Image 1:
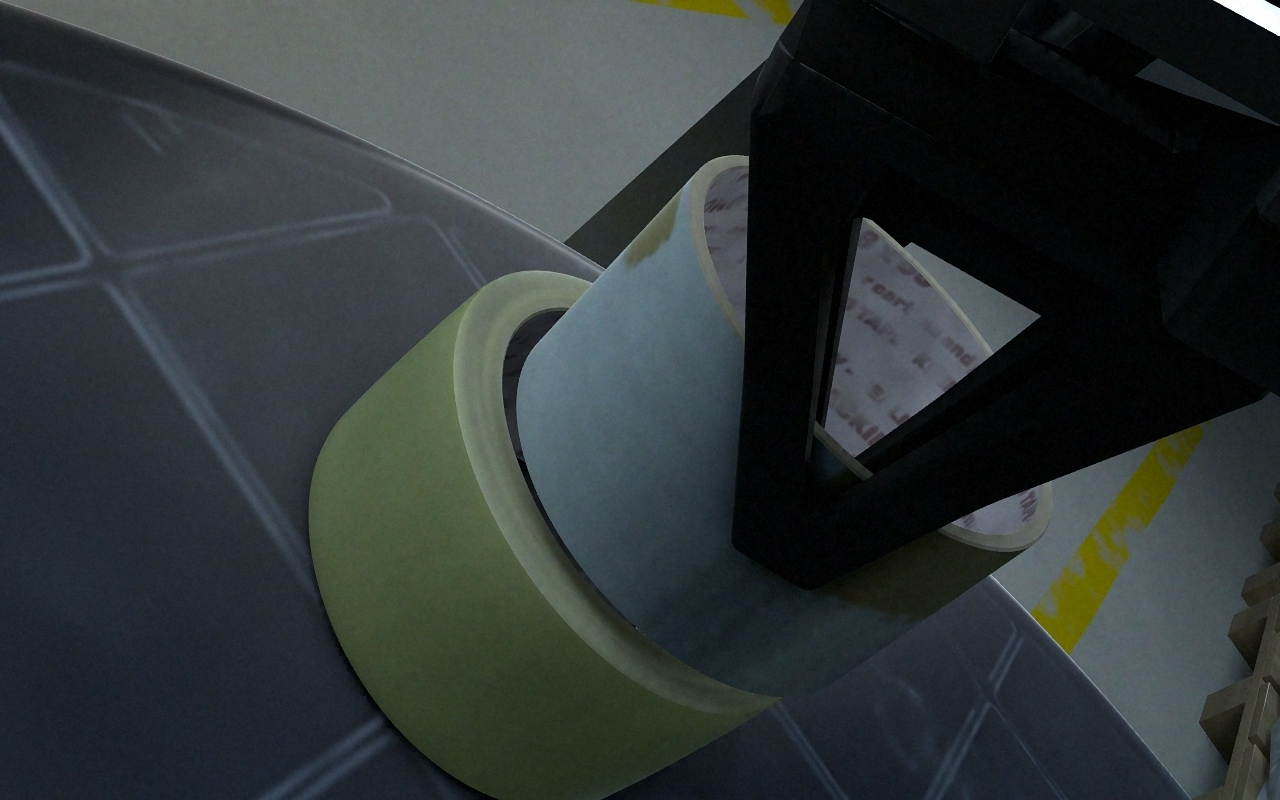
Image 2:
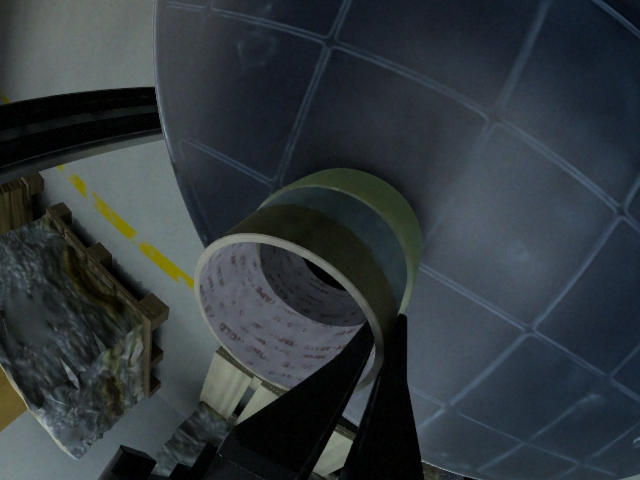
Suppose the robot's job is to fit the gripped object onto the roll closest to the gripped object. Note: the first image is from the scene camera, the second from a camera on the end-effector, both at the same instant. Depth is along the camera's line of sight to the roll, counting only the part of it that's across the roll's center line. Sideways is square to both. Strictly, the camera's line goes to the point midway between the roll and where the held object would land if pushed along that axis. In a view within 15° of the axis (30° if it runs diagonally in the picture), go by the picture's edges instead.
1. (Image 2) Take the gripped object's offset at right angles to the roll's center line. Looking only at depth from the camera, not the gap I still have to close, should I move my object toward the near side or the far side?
Toward the far side.
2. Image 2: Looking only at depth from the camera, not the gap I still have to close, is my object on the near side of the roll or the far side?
It's on the near side.
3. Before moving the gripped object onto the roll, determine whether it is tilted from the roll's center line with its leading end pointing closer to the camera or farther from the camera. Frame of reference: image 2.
closer
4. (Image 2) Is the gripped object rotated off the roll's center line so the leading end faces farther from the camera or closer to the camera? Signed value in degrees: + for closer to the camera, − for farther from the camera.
5
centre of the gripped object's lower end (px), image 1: (699, 495)
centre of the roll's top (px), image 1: (656, 474)
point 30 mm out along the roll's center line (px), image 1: (769, 392)
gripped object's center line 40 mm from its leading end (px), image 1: (845, 369)
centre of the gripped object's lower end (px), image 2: (323, 267)
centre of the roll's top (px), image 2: (321, 274)
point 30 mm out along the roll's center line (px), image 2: (297, 303)
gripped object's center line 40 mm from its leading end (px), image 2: (287, 317)
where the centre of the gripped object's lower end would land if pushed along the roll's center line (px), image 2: (326, 262)
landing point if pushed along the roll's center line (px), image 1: (680, 509)
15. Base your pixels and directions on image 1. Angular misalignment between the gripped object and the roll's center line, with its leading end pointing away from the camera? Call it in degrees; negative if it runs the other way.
1
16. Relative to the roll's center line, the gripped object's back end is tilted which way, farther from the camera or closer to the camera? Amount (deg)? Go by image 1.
closer, 1°
